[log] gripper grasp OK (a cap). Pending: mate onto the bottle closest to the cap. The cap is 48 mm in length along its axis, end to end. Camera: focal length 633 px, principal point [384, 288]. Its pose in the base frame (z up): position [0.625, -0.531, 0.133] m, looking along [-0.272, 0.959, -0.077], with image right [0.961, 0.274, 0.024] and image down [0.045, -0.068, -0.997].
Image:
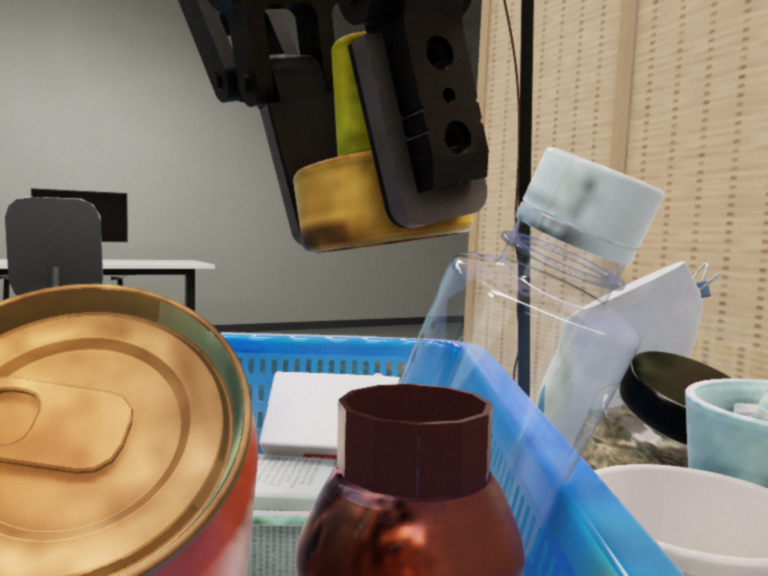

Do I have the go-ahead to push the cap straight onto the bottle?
Not yet. Tilt the cap's rear end 9.2° right, pivoting on its lower end. Shift the cap 7.2 mm right and 9.5 mm to the near side. Then guide it straight on.
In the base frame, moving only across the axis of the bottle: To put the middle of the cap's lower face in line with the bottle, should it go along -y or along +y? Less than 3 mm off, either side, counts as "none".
-y
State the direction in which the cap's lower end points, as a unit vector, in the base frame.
[0.16, 0.02, -0.99]
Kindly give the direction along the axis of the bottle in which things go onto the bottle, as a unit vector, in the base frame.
[0.00, 0.00, -1.00]
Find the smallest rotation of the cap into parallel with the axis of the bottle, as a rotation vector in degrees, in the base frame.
[-1, 9, 0]
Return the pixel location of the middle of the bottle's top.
[415, 401]
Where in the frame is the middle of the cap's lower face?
[388, 242]
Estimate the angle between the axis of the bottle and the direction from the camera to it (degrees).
75.5
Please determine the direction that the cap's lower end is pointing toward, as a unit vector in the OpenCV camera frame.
[0.14, 0.99, 0.05]
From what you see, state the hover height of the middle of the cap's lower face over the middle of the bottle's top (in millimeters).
36.0
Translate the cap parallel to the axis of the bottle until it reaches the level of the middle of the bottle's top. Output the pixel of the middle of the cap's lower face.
[385, 390]
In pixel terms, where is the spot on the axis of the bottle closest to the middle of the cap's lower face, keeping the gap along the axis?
[420, 243]
